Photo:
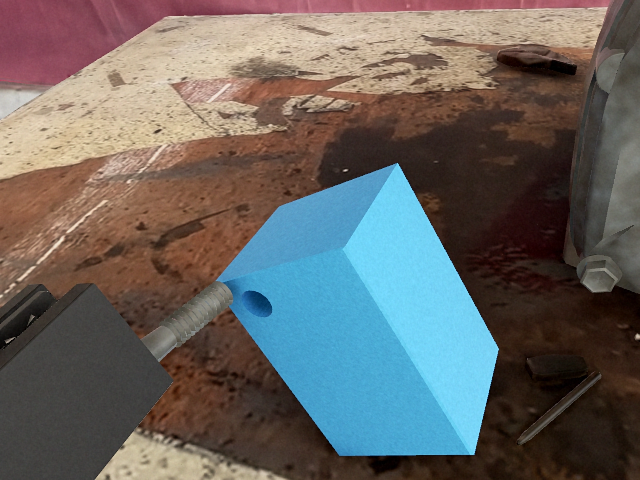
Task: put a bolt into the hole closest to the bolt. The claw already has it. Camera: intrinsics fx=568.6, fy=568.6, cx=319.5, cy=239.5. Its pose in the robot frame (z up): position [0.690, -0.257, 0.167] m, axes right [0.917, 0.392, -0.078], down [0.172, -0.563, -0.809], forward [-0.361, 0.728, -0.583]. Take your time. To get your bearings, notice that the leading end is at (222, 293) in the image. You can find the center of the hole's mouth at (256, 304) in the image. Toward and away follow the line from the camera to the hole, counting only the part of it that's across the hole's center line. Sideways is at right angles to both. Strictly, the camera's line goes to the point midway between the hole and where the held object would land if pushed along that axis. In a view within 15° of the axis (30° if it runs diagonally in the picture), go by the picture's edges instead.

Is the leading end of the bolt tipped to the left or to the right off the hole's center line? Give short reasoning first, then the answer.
Leading end at (222, 293)
20 mm back along its center line: (167, 336)
If it were straight, that would be at (180, 344)
The difference has a component of 15.0 px to the left
At about 4.09 px/mm, that's 15.0 / 4.09 = 3.7 mm
Its tail end leans asin(3.7 / 20) = 11° that way, so its leading end points to the right
Answer: right
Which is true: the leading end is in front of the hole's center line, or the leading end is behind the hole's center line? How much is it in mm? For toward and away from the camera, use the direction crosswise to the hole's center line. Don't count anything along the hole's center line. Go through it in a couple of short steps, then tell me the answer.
Leading end at (222, 293), hole at (256, 304)
Gap along the axis ≈ 4.9 mm
Pushed straight in, it lands at (231, 282)
Its miss has a component of 2.1 px toward the viewer
Scale that way ≈ 2.24 px/mm
Offset = 2.1 / 2.24 = 0.9 mm
Answer: in front, 0.9 mm
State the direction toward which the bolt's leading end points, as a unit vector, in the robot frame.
[0.17, 0.98, -0.07]
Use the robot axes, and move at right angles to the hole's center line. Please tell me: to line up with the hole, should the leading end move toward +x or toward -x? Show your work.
Move to the right ≈ 9.3 mm, along [0.81, 0.00, -0.58]
Move away from the viewer ≈ 1.0 mm, along [-0.58, 0.00, -0.81]
x: 9.3 × 0.81 + 1.0 × -0.58 = 7.0 mm
Answer: +x
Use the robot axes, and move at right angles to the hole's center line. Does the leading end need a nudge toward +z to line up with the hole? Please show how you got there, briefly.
Move to the right ≈ 9.3 mm, along [0.81, 0.00, -0.58]
Move away from the viewer ≈ 1.0 mm, along [-0.58, 0.00, -0.81]
z: 9.3 × -0.58 + 1.0 × -0.81 = -6.2 mm
Answer: no
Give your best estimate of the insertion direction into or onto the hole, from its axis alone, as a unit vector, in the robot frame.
[0.00, 1.00, 0.00]
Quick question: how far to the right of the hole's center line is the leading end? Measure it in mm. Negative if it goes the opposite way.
-9.3
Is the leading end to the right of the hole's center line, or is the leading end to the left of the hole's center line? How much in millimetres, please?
left, 9.3 mm
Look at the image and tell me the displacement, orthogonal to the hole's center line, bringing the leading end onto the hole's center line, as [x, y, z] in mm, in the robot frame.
[7.0, 0.0, -6.2]
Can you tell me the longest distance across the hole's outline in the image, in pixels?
35 px
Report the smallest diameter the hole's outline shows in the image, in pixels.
22 px
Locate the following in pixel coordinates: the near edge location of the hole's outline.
(263, 295)
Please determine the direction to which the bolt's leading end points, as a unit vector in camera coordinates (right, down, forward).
[0.55, -0.46, 0.70]
